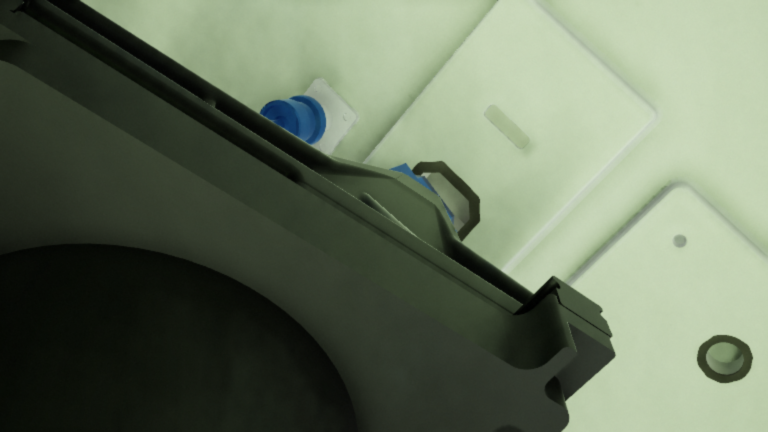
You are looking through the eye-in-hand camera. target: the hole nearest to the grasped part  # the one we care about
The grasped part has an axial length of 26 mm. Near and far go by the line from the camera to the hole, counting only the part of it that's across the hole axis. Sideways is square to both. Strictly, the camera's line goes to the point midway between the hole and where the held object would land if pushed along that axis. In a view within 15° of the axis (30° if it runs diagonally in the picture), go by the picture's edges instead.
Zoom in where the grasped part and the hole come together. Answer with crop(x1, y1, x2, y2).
crop(350, 130, 510, 290)
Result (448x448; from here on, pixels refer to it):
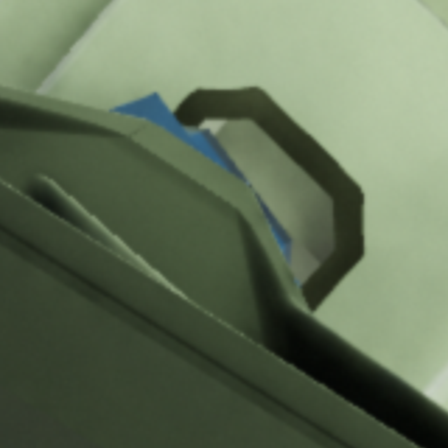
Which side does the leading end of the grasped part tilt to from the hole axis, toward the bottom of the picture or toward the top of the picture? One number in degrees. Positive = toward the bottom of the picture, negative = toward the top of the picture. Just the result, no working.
0.4
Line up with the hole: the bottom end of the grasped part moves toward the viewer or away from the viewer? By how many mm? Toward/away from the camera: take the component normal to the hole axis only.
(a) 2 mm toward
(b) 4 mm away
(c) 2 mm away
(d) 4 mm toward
c
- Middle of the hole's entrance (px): (259, 194)
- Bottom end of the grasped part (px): (218, 210)
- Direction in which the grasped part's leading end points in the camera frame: [0.39, -0.18, 0.90]
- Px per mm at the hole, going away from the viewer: 9.4
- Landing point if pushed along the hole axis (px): (273, 182)
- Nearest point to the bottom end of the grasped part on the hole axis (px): (204, 222)
